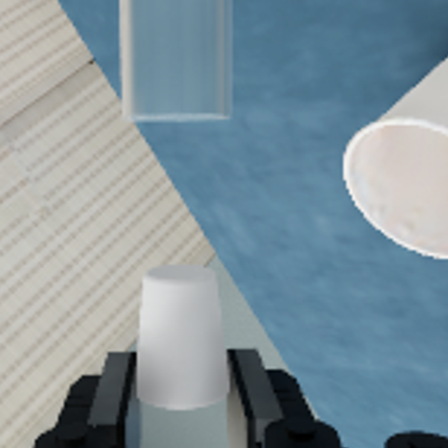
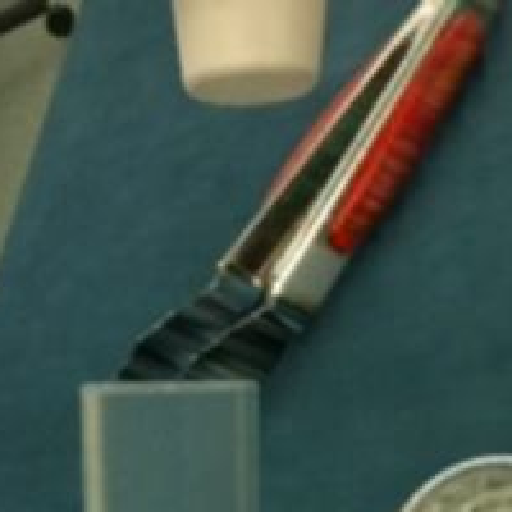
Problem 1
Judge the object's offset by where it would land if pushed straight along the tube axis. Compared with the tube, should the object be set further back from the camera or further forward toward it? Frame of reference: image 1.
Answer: Further forward
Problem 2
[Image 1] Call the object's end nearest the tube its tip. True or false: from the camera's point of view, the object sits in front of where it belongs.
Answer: False
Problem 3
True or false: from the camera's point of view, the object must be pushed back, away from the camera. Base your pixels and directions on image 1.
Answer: False
